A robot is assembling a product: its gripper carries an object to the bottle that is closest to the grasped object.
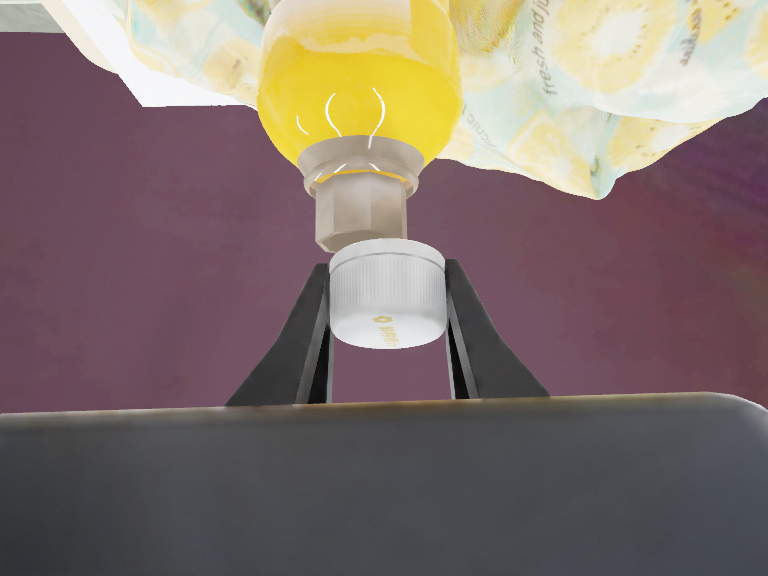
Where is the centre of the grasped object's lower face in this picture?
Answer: (387, 265)
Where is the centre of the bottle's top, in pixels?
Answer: (362, 243)
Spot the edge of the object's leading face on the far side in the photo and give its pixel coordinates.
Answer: (386, 288)
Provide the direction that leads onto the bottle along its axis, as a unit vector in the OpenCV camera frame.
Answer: [-0.02, -0.98, 0.22]
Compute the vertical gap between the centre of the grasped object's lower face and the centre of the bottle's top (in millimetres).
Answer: 7 mm
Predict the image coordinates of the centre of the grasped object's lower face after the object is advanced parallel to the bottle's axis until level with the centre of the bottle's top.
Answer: (387, 239)
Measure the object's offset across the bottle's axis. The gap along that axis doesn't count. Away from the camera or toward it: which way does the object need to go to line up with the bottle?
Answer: away
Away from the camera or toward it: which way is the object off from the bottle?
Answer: toward
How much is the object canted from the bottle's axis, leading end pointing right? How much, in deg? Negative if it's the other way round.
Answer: 1
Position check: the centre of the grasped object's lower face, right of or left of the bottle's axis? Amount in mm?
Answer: right, 7 mm
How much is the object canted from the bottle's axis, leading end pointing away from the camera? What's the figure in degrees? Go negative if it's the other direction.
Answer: 11
